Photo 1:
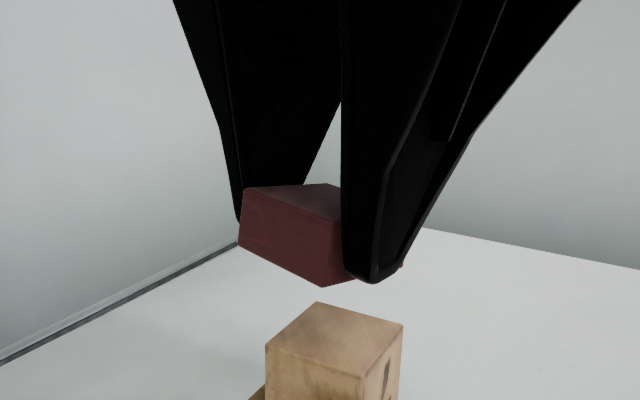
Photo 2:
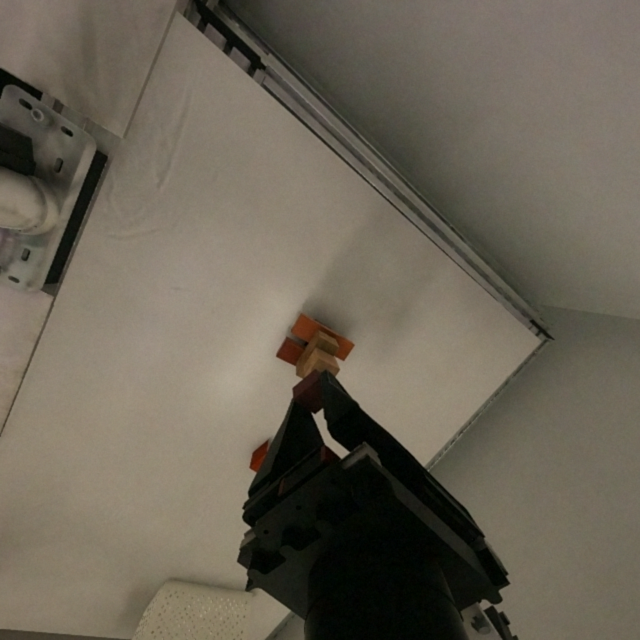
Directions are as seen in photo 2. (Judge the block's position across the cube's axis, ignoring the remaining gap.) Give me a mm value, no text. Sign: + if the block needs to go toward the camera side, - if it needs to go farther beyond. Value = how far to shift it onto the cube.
-7.8
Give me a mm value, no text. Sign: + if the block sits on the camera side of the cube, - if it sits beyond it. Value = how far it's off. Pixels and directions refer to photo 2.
7.8
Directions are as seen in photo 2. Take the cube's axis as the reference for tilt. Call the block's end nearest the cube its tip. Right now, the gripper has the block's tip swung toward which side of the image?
Left
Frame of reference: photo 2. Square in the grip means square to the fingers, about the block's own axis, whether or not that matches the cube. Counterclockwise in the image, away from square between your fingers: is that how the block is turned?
No
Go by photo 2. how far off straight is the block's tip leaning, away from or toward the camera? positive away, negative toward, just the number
-8°
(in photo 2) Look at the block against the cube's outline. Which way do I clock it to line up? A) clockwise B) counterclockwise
B
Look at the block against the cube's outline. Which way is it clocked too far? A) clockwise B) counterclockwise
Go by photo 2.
A
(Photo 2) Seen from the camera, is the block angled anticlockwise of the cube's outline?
No
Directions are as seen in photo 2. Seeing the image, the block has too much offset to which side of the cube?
The left
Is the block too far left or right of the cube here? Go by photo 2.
left
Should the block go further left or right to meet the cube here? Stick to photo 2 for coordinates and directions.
right
